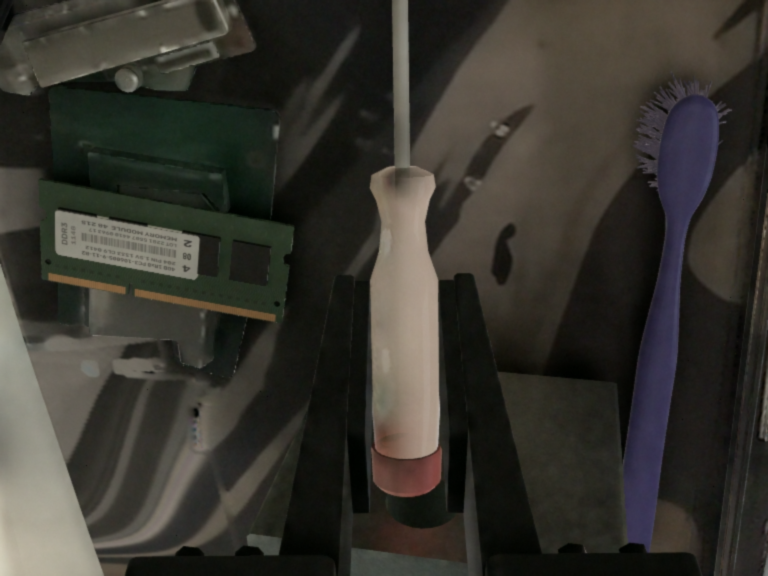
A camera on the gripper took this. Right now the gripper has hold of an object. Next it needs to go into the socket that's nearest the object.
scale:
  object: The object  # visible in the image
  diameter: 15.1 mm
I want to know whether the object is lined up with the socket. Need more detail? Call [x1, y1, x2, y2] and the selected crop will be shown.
[110, 126, 560, 576]
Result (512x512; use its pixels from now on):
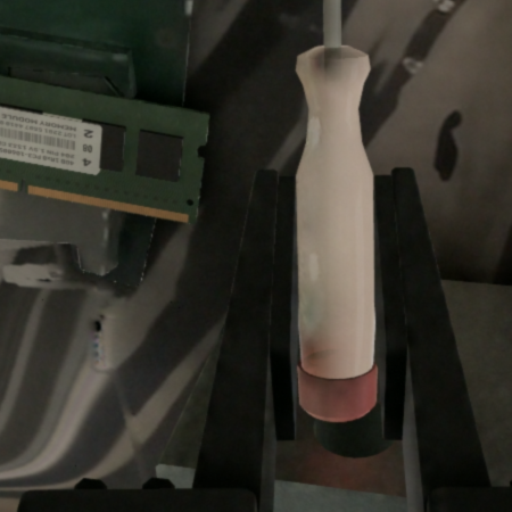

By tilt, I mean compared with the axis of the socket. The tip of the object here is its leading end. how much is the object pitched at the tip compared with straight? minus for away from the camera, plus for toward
+15°

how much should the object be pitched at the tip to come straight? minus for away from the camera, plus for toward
-15°

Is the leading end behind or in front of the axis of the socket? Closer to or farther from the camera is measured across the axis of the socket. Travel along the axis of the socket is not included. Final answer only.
in front

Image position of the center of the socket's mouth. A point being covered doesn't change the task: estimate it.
(355, 427)

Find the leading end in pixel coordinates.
(337, 407)

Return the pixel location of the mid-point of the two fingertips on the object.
(335, 221)

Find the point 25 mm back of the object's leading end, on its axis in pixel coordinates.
(336, 283)

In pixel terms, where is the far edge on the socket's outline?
(355, 398)

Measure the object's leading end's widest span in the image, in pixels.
77

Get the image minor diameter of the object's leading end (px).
36

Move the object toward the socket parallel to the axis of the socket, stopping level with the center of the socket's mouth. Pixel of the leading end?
(338, 446)

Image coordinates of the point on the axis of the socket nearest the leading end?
(355, 388)
